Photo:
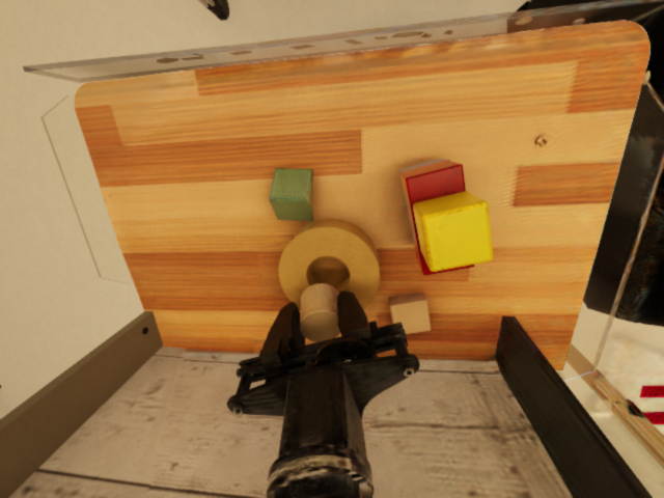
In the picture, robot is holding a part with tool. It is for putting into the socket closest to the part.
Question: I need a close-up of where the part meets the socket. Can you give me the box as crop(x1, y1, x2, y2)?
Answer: crop(260, 240, 370, 350)
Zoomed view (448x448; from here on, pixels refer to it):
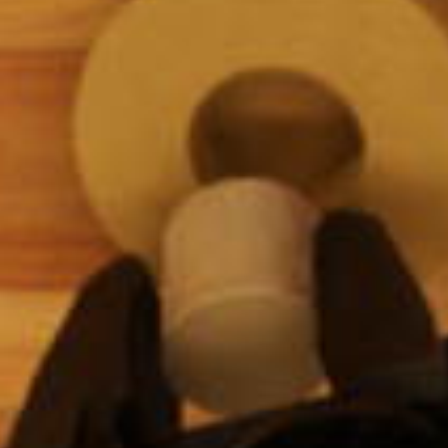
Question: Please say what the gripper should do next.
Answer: Swing the part's back end 13° to the left and 8° toward the viewer, pivoting on its leading end. Shift the part 14.9 mm toward the viewer. Then slide it straight in.
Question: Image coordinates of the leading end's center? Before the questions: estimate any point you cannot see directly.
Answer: (245, 238)
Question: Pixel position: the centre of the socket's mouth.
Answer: (275, 150)
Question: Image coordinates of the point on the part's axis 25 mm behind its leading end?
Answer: (248, 339)
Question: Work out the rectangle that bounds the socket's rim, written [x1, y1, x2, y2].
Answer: [187, 67, 365, 228]
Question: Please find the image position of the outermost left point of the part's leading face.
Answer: (167, 226)
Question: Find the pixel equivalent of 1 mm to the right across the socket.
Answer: 5.4
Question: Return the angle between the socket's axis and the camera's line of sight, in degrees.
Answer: 27°
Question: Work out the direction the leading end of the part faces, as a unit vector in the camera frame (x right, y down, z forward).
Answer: [-0.06, -0.52, 0.85]
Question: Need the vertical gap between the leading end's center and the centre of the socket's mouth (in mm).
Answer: 8.4 mm
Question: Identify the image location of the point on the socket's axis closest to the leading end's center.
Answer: (269, 170)
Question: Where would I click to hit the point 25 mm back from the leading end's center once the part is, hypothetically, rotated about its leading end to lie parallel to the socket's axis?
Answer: (221, 316)
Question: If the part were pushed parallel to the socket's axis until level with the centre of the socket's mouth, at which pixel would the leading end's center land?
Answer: (252, 216)
